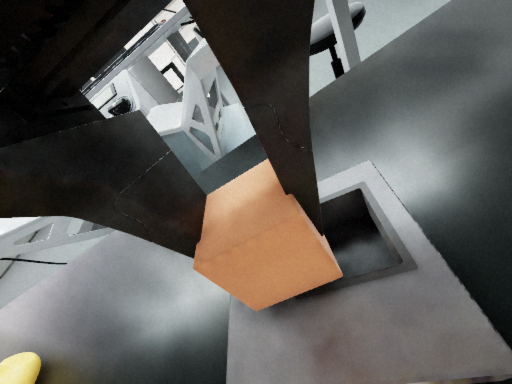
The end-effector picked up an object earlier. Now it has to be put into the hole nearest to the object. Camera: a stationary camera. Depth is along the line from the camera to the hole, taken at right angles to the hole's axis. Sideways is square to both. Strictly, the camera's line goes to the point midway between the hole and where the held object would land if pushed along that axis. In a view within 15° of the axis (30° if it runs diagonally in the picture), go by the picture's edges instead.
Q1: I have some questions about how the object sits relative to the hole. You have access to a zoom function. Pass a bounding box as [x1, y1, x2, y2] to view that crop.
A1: [150, 74, 460, 384]
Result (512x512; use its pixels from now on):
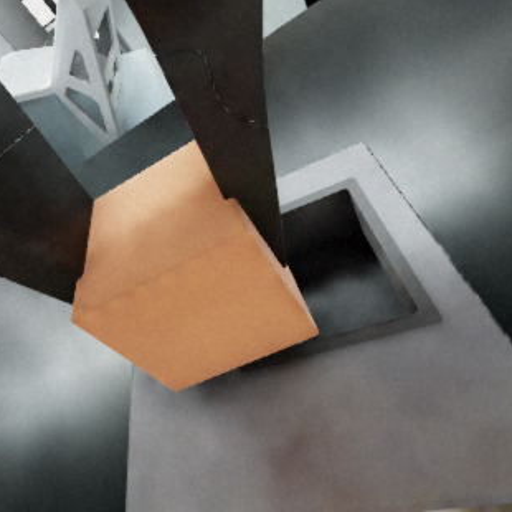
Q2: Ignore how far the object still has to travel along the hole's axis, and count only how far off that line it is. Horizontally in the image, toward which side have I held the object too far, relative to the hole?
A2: The left.
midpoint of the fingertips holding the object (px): [215, 281]
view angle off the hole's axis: 32.1°
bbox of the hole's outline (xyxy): [225, 187, 419, 357]
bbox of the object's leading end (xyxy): [164, 223, 320, 394]
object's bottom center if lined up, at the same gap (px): [298, 261]
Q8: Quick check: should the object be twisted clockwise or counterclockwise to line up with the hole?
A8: clockwise
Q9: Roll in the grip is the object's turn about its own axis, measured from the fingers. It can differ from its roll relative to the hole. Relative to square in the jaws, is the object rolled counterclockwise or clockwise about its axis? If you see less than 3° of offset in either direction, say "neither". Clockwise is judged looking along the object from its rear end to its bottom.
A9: neither
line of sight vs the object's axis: 40.0°
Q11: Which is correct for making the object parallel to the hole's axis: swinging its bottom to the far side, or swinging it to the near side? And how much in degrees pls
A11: far side, 5.3°
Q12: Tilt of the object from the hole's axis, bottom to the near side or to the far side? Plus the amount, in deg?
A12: near side, 5.3°
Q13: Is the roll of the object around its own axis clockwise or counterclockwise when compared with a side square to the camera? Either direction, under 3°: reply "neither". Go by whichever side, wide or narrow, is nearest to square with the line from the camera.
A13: clockwise
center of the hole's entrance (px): [301, 265]
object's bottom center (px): [226, 299]
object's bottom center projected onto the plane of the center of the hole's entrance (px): [230, 303]
